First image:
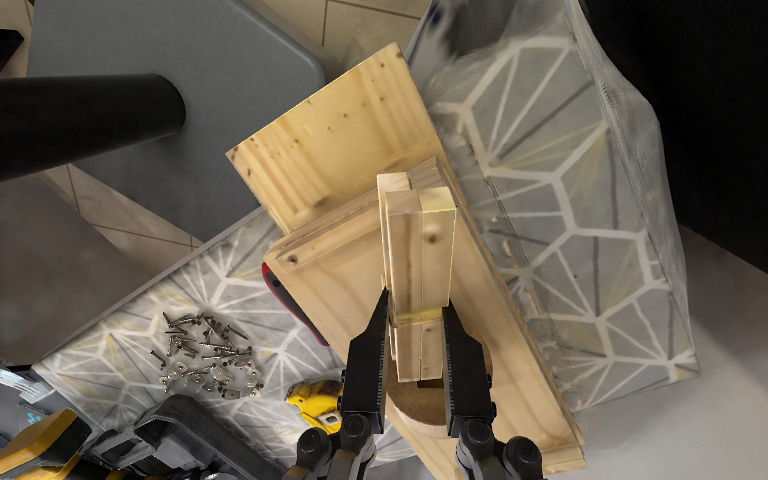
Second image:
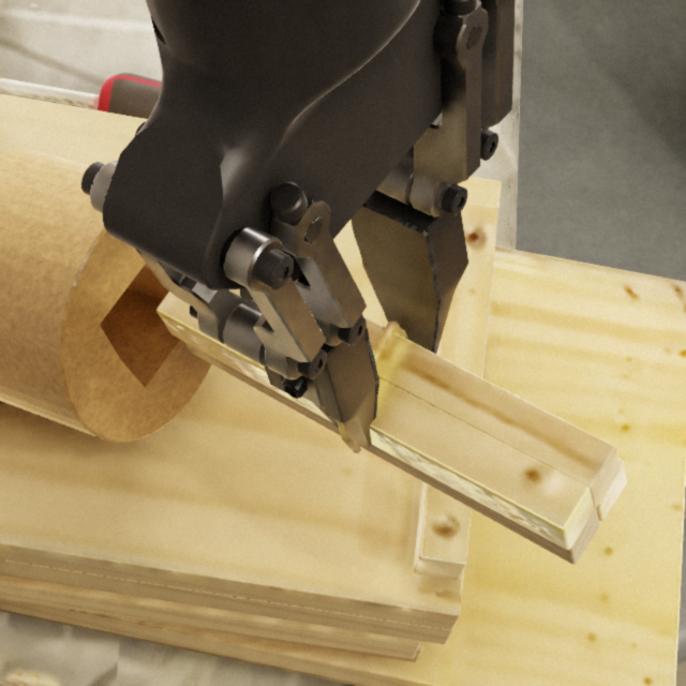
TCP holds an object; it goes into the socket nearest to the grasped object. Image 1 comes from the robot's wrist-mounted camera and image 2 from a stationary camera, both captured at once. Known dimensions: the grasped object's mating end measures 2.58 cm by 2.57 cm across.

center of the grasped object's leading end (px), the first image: (414, 359)
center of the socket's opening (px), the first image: (434, 363)
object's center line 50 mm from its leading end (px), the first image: (414, 303)
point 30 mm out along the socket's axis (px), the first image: (432, 344)
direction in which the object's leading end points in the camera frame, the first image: [0.06, 0.75, 0.66]
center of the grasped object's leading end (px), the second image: (199, 292)
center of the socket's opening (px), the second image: (151, 317)
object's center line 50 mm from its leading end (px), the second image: (364, 380)
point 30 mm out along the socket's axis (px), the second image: (247, 348)
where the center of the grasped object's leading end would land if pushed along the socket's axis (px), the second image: (175, 284)
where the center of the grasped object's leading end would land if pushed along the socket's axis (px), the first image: (415, 363)

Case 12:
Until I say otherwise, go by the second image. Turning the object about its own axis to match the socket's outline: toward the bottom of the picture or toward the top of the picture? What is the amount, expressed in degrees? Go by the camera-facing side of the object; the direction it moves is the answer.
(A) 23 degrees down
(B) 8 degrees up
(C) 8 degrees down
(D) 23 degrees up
B

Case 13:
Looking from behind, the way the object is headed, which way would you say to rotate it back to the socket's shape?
Clockwise.

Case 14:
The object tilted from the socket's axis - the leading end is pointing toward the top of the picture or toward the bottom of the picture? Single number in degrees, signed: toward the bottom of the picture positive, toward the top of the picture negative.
-10

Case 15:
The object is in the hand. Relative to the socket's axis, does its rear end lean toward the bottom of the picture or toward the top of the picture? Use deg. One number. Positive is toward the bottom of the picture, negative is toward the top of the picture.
10

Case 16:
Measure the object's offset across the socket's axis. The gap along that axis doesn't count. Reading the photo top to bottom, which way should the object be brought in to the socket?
Toward the bottom

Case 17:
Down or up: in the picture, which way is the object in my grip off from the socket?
up

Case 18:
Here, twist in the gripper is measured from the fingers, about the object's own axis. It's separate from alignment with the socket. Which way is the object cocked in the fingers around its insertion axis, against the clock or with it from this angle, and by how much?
Against the clock, 8°

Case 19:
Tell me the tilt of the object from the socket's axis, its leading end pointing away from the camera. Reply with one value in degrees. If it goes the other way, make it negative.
-7

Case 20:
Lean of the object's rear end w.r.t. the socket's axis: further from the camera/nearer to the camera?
further

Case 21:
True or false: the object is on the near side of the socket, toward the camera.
False

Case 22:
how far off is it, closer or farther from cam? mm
farther, 5.2 mm
